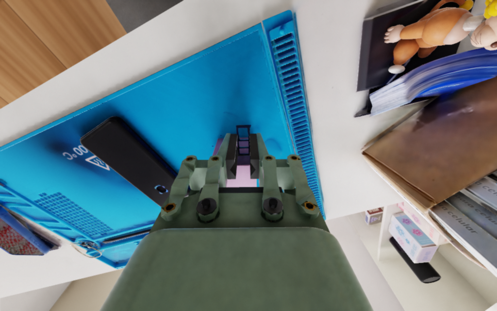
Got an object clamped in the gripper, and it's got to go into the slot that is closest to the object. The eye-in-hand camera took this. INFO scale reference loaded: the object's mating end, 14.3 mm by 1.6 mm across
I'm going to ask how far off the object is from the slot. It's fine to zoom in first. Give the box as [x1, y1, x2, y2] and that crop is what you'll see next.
[180, 90, 280, 190]
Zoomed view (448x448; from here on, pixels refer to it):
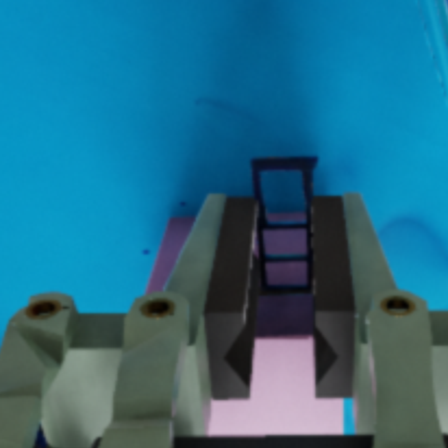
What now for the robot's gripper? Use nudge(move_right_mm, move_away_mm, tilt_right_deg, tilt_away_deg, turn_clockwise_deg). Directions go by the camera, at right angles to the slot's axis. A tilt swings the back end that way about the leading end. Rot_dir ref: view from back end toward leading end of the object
nudge(0.2, 2.4, 0, 4, -2)
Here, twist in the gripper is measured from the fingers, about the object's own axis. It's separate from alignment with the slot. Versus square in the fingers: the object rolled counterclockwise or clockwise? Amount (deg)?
1° clockwise
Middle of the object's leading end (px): [287, 289]
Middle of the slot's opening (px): [288, 290]
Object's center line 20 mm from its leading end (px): [283, 223]
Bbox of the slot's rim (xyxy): [256, 284, 321, 295]
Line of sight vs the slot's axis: 58°
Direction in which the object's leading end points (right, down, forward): [0.04, 0.80, 0.59]
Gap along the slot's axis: 1.8 mm
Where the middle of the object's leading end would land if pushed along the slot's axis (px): [288, 294]
